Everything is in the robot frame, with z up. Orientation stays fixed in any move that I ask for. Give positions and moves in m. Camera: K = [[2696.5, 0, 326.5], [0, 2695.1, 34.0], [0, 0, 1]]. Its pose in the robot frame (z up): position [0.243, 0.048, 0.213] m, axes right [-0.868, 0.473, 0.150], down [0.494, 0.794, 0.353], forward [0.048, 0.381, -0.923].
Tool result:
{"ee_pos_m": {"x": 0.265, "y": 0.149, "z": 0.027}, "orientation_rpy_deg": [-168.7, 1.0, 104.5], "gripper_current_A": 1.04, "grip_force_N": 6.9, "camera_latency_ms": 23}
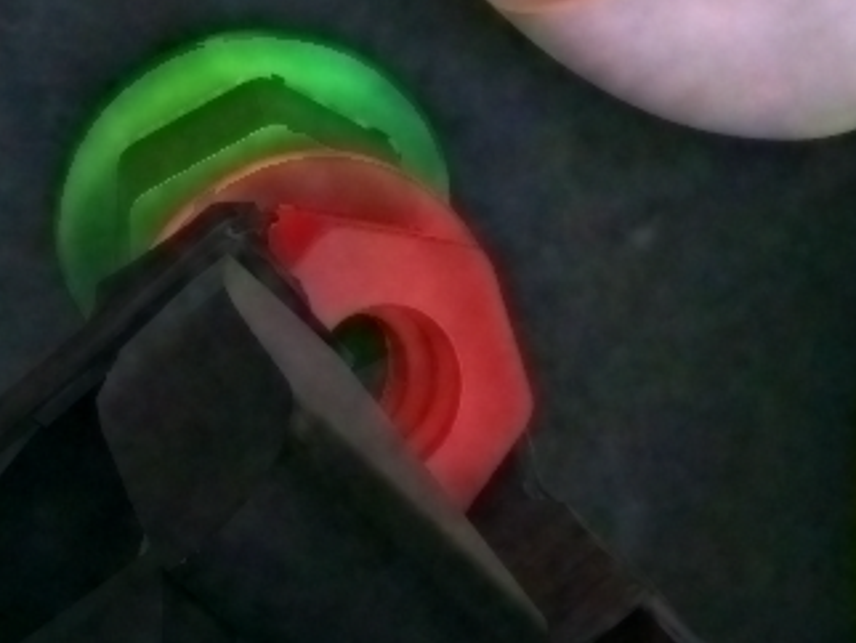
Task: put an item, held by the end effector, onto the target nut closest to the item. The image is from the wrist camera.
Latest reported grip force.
6.9 N
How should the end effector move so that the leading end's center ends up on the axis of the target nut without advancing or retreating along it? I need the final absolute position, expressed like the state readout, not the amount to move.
{"x": 0.265, "y": 0.146, "z": 0.027}
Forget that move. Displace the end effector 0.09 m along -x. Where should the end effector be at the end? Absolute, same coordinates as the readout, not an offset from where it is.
{"x": 0.175, "y": 0.149, "z": 0.027}
